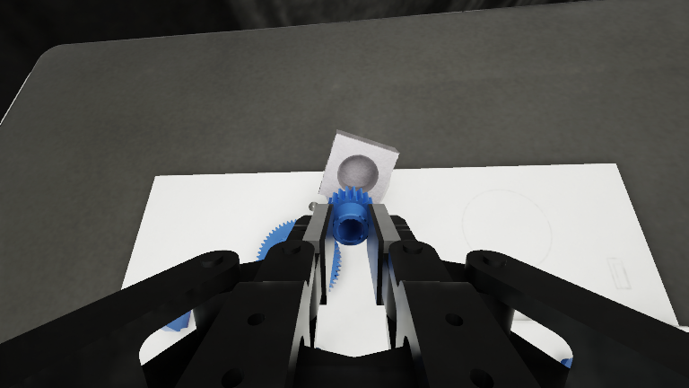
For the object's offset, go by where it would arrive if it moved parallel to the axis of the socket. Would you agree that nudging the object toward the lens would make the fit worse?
No

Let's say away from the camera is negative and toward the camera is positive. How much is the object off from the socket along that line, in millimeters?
-7.0 mm

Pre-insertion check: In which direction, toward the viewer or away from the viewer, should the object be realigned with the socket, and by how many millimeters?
Toward the viewer, 7.0 mm

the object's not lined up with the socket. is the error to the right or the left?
to the left

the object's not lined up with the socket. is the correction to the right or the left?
to the right

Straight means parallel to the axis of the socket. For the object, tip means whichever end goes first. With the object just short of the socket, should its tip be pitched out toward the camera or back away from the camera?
Back away from the camera

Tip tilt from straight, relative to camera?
4° toward the camera.
